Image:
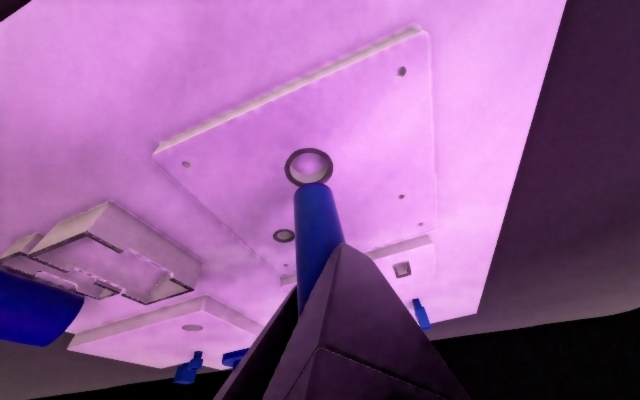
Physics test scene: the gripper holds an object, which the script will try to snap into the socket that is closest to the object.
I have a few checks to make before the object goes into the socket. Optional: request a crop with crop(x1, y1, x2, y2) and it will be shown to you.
crop(200, 110, 400, 310)
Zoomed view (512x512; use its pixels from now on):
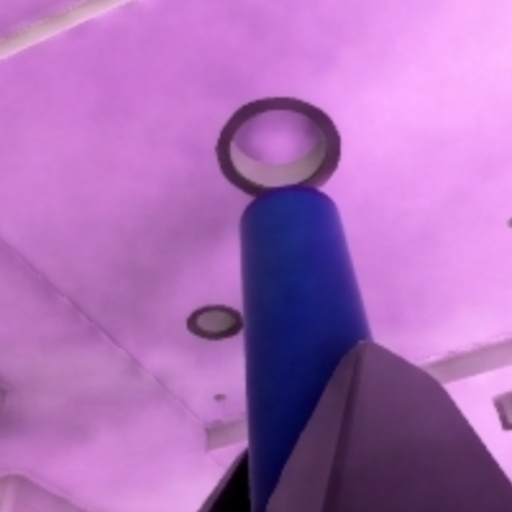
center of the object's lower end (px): (290, 225)
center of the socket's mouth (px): (278, 152)
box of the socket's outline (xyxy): [229, 110, 327, 189]
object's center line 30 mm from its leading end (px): (314, 383)
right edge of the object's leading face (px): (341, 219)
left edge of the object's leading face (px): (239, 231)
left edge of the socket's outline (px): (229, 157)
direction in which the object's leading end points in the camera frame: [-0.12, -0.62, 0.77]
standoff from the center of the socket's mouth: 17.1 mm
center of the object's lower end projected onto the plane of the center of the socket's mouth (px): (283, 160)
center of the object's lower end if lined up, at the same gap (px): (285, 217)

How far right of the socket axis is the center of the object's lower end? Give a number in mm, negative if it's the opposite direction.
0.6

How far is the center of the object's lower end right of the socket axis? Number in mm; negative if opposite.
0.6

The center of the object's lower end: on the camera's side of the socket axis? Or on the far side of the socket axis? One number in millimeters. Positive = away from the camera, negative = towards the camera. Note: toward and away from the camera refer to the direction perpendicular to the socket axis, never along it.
1.9

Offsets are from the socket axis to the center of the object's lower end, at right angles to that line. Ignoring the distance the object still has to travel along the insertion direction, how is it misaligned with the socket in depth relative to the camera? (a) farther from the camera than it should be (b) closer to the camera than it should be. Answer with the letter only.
a

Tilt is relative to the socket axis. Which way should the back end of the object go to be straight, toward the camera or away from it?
Away from the camera, by 4°.

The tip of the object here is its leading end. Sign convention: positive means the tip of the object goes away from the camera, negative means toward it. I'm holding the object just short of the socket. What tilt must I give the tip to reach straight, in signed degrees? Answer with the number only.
-4

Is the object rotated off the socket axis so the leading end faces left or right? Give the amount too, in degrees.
left, 1 deg
